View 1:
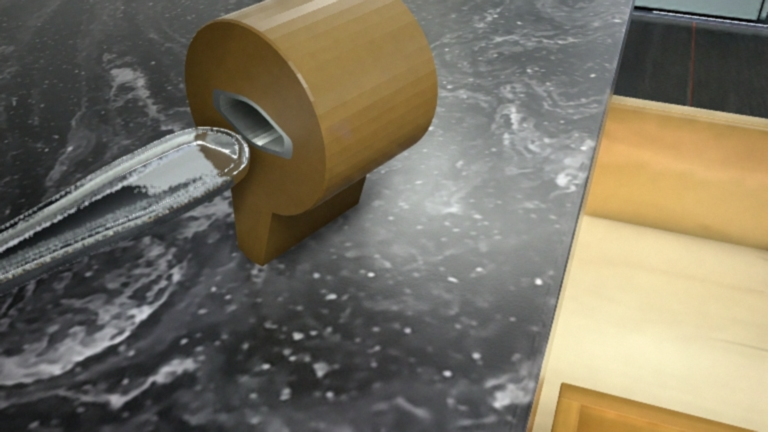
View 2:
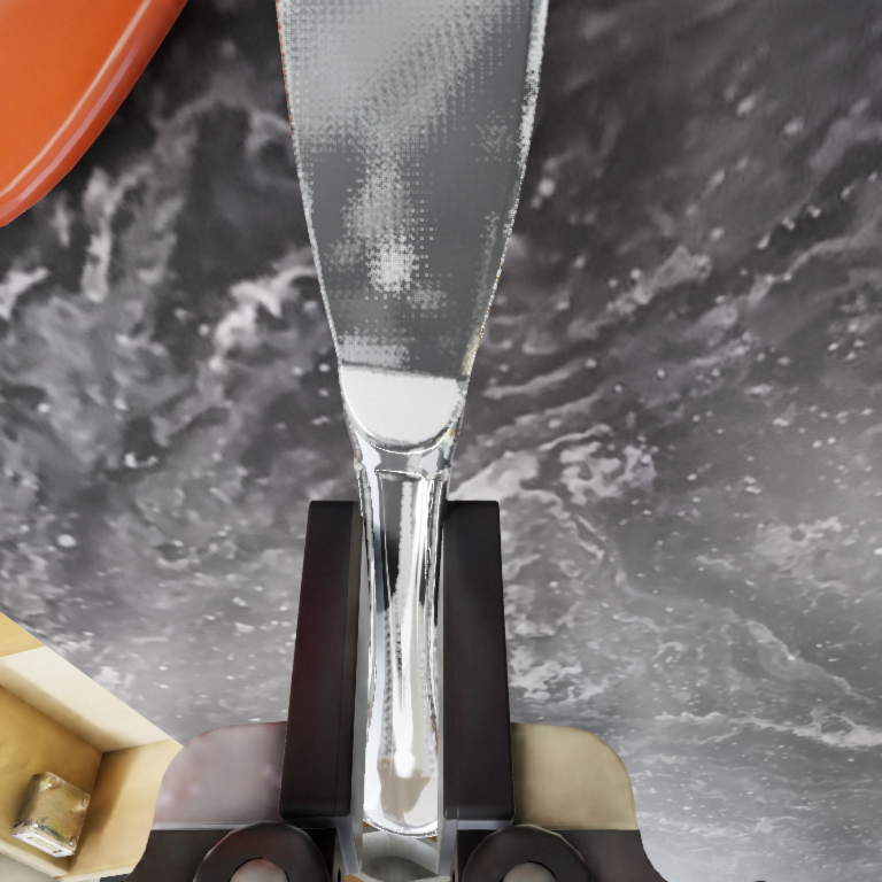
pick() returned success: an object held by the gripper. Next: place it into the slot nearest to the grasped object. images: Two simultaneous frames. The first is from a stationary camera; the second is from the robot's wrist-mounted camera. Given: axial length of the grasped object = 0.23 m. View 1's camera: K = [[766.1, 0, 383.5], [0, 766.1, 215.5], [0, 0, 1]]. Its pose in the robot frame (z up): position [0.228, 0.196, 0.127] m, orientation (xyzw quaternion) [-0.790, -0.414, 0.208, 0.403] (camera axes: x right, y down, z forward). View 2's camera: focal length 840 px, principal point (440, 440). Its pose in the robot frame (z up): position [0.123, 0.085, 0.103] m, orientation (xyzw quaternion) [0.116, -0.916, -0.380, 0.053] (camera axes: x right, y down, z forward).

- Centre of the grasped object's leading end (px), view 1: (240, 140)
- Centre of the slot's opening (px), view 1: (251, 123)
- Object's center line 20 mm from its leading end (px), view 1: (167, 176)
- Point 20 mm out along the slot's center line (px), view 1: (178, 159)
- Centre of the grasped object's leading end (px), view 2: (404, 828)
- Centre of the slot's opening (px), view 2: (390, 856)
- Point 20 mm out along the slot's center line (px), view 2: (385, 817)
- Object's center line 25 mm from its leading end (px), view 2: (402, 774)
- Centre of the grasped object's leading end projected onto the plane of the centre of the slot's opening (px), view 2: (404, 830)
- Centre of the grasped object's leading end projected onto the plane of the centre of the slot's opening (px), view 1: (245, 138)

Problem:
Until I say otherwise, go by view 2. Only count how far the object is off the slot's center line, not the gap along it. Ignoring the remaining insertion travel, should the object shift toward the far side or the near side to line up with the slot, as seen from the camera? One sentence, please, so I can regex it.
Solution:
It should shift toward the near side.

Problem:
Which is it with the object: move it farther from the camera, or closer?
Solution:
Move it closer to the camera, 4 mm.

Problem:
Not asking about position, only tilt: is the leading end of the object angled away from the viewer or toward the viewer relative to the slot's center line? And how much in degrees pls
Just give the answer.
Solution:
0°

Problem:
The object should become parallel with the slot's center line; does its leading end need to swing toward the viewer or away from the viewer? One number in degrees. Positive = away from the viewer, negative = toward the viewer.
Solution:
0

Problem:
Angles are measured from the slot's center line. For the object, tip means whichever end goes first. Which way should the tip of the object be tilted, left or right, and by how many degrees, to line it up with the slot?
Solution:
Right, 2 degrees

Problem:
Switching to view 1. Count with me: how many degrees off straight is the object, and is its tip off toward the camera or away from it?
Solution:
2 degrees, toward the camera.

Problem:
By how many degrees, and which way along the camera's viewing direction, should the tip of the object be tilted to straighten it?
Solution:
2° away from the camera
